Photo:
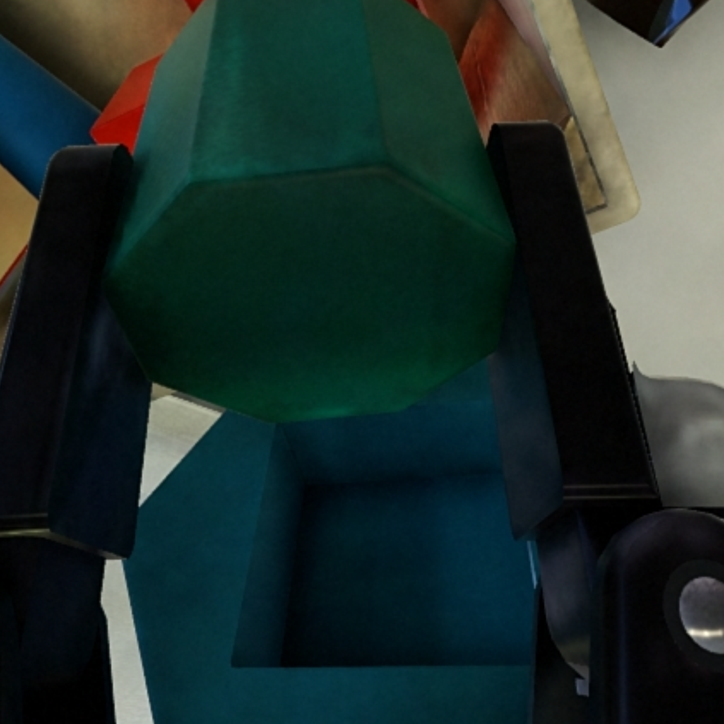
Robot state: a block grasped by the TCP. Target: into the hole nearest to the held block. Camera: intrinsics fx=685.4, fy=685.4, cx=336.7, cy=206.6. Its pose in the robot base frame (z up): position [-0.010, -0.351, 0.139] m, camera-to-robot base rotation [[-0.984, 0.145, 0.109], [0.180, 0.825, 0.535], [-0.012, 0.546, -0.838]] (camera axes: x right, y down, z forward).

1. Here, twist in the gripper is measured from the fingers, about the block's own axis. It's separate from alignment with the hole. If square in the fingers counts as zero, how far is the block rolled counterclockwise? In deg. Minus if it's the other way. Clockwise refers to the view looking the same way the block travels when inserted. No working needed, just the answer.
1

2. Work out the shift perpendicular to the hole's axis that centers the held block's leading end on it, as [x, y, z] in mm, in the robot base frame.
[-0.4, 0.0, 8.3]

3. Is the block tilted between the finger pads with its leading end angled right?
yes

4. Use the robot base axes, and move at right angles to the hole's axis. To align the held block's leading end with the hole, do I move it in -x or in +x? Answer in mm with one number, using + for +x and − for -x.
-0.4

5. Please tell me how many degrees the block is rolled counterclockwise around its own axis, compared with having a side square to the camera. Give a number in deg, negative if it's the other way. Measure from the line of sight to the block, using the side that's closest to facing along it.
-5

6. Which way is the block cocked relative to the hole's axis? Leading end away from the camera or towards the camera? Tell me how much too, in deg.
12° away

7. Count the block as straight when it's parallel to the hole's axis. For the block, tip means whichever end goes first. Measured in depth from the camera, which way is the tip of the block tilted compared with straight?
Away from the camera

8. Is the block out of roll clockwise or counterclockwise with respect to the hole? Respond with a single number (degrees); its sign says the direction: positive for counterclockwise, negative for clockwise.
6

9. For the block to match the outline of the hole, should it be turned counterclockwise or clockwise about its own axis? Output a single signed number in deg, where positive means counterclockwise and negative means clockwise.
-6

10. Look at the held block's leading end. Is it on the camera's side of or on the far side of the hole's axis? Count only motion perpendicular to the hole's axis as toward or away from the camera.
far side

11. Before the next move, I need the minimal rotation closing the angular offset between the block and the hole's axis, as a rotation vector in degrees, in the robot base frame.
[10, 0, 7]

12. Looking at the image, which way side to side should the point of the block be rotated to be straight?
Right

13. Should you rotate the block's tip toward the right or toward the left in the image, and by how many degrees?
Toward the right, 4°
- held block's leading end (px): (328, 293)
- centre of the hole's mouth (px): (385, 516)
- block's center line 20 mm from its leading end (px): (310, 186)
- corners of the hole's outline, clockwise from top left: (276, 417), (507, 398), (549, 664), (229, 668)
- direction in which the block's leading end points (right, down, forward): [0.10, 0.72, 0.68]
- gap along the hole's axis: 40.5 mm
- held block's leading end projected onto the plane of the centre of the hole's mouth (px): (381, 471)
